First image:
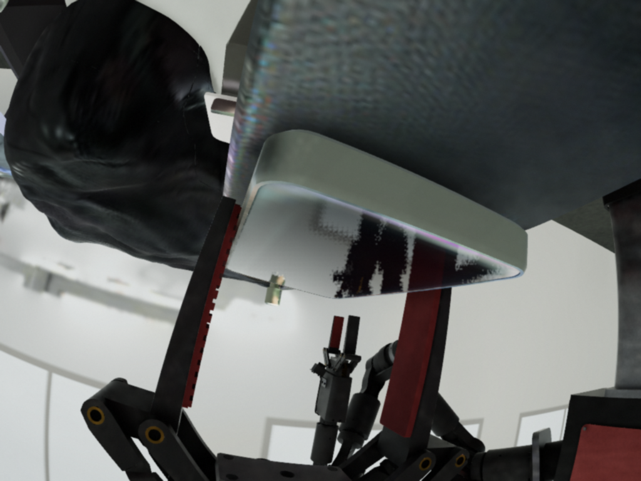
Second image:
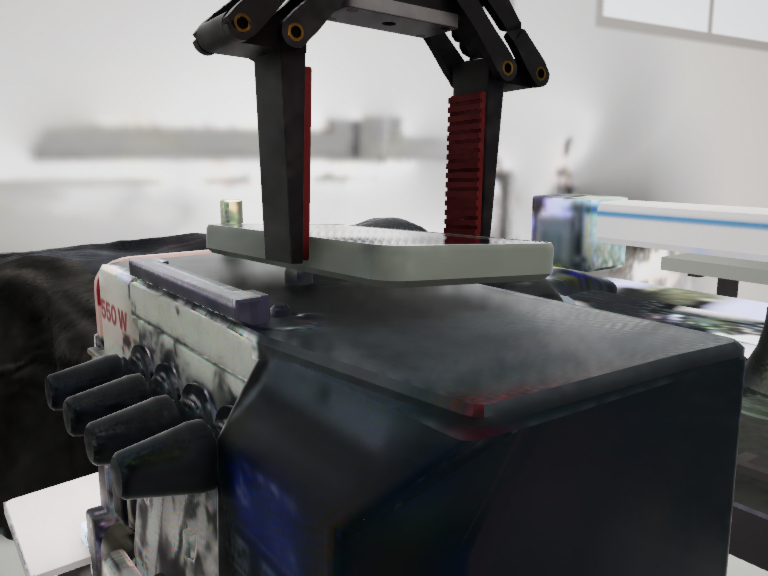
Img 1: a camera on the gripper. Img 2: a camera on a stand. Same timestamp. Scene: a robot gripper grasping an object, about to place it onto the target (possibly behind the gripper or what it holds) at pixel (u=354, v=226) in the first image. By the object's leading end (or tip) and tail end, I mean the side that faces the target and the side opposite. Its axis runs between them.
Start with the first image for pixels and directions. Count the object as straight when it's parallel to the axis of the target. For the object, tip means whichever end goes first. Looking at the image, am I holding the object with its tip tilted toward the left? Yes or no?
No
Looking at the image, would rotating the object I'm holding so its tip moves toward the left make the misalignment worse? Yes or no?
No
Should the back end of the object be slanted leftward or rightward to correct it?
It should be slanted rightward.
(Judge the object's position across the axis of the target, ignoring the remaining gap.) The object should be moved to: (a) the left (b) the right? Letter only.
b
